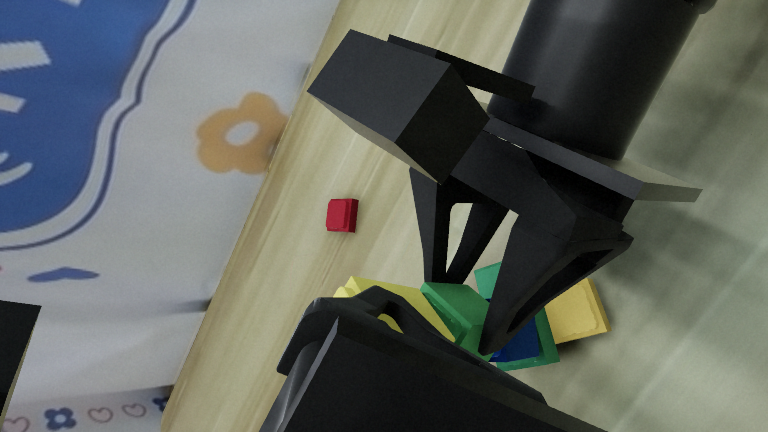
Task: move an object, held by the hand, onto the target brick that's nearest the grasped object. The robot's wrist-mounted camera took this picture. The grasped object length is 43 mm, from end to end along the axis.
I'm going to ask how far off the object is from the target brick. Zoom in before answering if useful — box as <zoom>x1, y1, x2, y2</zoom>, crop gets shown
<zoom>320, 240, 480, 400</zoom>
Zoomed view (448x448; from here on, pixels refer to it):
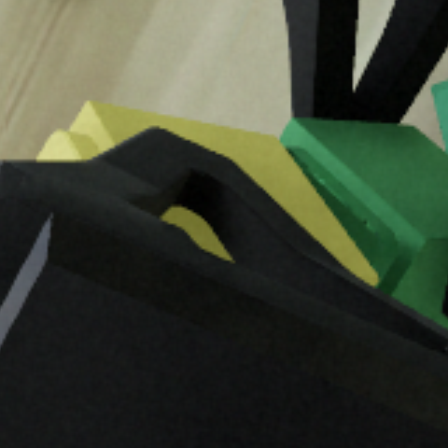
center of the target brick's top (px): [289, 255]
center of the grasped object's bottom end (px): [274, 278]
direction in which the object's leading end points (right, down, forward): [0.76, 0.24, 0.60]
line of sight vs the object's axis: 46°
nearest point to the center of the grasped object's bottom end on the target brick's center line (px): [275, 256]
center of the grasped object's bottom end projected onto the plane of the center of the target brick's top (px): [287, 277]

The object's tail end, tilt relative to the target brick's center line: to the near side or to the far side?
far side

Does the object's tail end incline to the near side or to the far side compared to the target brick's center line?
far side

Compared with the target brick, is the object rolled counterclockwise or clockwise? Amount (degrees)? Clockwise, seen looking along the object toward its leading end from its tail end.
clockwise, 5°

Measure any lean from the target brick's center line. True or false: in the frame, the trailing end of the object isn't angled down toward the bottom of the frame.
True
